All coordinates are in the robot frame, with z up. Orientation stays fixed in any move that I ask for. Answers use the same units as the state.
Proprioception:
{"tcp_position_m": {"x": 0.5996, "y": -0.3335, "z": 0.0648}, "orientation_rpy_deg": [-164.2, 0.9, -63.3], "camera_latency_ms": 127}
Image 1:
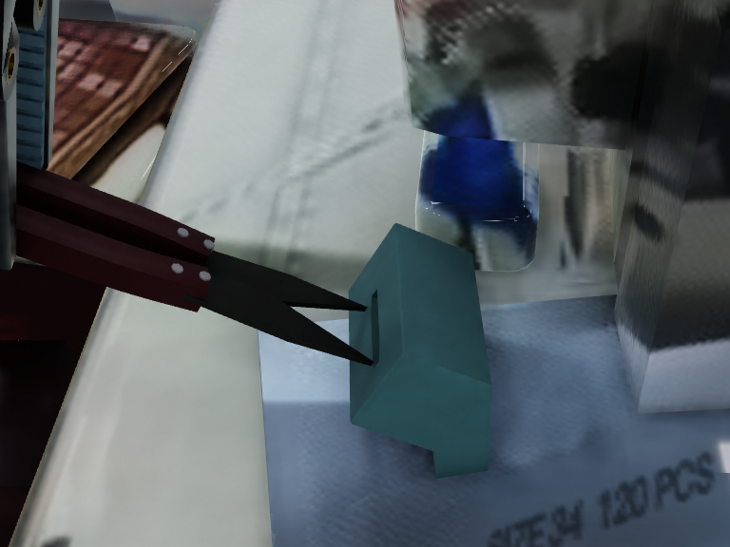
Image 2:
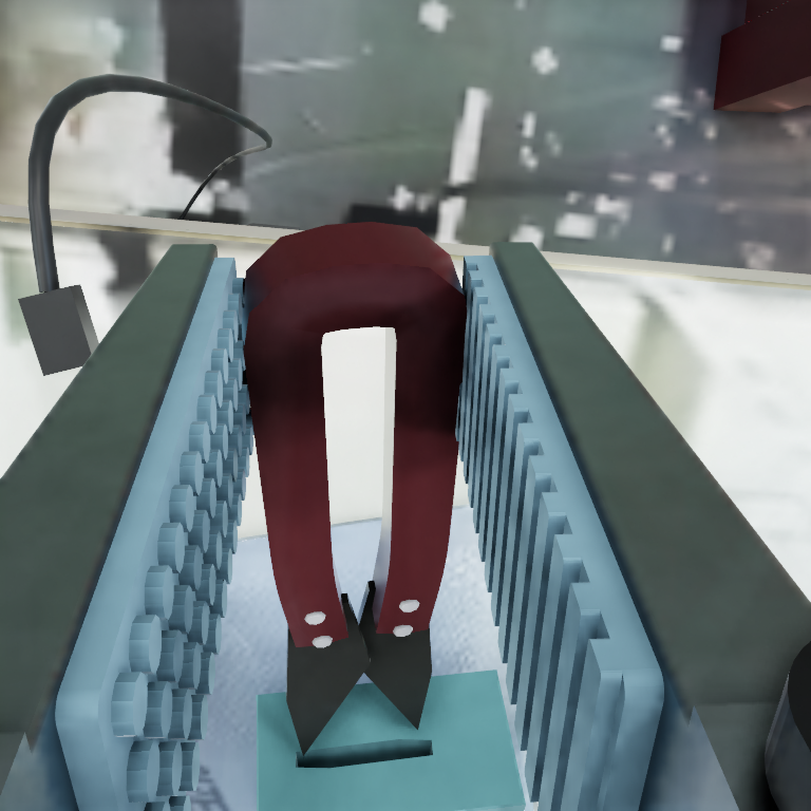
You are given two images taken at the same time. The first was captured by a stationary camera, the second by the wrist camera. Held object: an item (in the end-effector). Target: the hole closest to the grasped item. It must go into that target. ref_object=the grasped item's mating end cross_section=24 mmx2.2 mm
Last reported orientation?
[-164.2, 0.9, -63.3]

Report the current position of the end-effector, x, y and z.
{"x": 0.5996, "y": -0.3335, "z": 0.0648}
